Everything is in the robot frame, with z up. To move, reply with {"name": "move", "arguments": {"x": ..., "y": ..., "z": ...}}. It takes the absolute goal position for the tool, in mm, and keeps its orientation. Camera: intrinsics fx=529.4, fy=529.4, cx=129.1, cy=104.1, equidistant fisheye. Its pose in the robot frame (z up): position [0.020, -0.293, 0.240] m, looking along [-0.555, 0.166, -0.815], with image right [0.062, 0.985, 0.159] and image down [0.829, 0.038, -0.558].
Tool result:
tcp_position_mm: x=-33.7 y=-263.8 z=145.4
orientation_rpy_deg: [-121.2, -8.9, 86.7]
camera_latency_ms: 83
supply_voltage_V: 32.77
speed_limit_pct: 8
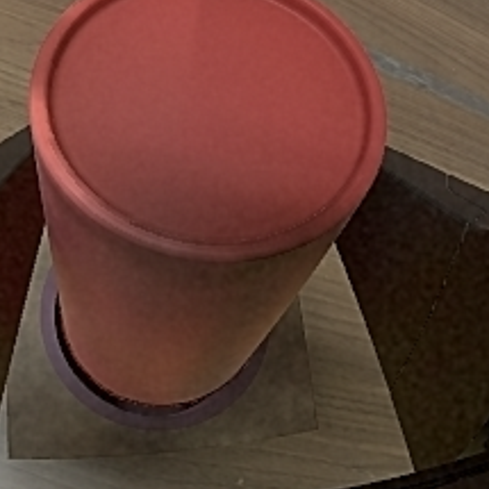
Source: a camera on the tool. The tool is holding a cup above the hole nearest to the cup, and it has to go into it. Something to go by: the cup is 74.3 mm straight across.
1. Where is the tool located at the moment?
x=-33.7 y=-263.8 z=145.4

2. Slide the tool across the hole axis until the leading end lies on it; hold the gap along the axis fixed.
{"name": "move", "arguments": {"x": -33.1, "y": -263.2, "z": 145.4}}
